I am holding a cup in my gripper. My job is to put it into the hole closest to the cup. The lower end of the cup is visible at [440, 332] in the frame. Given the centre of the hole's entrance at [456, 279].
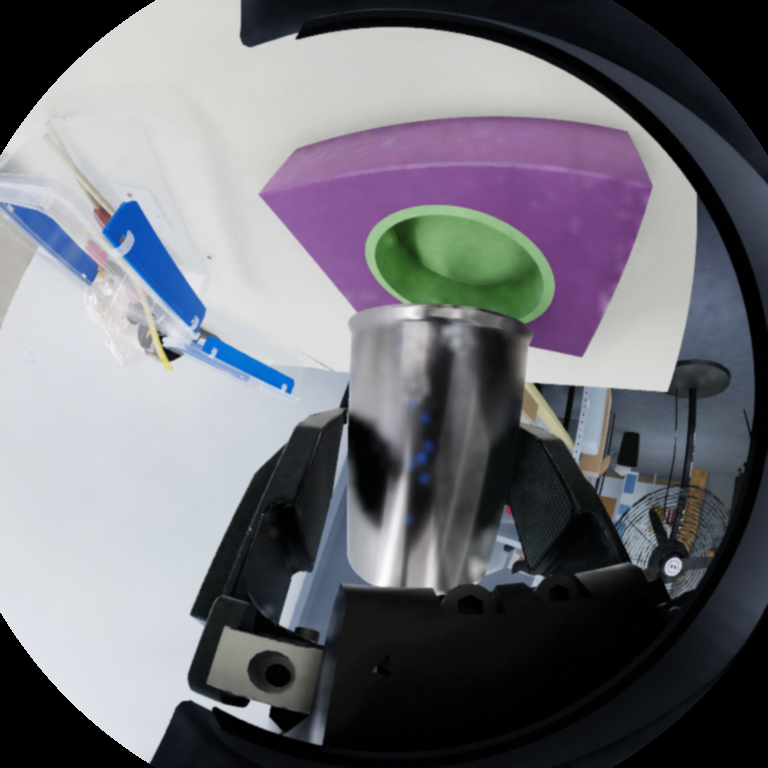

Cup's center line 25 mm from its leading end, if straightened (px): [418, 404]
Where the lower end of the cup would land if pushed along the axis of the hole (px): [454, 281]
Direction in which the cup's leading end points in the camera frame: [0.08, -1.00, 0.05]
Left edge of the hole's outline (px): [375, 258]
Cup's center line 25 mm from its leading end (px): [434, 409]

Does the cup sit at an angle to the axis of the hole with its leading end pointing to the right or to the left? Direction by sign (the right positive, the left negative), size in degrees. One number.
-12.8

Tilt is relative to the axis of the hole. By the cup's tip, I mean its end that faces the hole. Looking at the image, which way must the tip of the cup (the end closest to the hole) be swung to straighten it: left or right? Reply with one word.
right

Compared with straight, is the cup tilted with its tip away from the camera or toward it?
It's tilted with its tip toward the camera.

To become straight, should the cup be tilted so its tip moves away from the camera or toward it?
It should be tilted so its tip moves away from the camera.

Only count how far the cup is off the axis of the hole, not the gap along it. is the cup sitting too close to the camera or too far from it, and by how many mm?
too far from the camera, 1.1 mm

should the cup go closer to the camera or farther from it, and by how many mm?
closer to the camera, 1.1 mm

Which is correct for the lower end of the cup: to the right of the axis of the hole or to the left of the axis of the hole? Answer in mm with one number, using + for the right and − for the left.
-0.6

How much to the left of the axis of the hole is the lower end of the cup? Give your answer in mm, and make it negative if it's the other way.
+0.6
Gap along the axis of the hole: 21.1 mm
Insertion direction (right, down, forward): [0.32, -0.92, 0.22]
